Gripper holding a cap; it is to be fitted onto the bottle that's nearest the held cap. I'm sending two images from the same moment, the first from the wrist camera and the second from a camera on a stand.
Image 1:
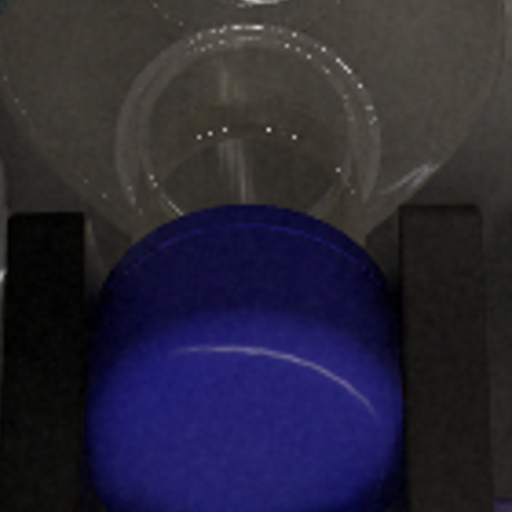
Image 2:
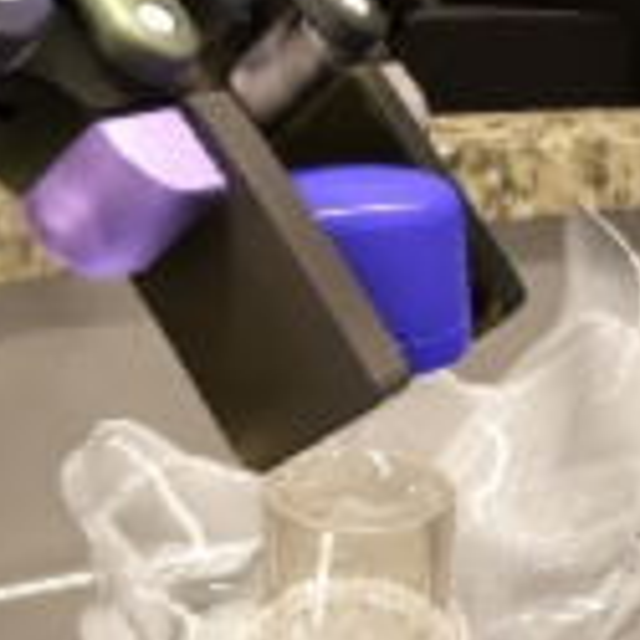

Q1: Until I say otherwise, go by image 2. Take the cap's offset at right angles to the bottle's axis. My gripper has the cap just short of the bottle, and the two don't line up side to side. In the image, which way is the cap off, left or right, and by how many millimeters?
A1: Left, 1.7 mm
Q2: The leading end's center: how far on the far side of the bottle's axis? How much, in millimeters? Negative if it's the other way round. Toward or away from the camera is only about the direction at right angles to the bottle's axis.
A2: 1.4
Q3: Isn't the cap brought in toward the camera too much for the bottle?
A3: No
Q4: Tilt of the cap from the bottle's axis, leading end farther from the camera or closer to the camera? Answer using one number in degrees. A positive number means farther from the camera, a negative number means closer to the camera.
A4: -1.4
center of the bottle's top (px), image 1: [248, 232]
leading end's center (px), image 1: [245, 338]
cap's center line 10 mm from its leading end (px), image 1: [245, 400]
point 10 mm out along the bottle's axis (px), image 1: [248, 278]
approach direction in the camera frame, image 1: [0.03, -0.56, 0.83]
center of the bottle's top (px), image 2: [358, 487]
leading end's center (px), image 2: [346, 344]
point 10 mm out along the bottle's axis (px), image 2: [360, 412]
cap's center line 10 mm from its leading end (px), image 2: [342, 263]
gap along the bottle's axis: 18.3 mm
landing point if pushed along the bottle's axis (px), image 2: [345, 481]
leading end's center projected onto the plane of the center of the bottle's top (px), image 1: [244, 250]
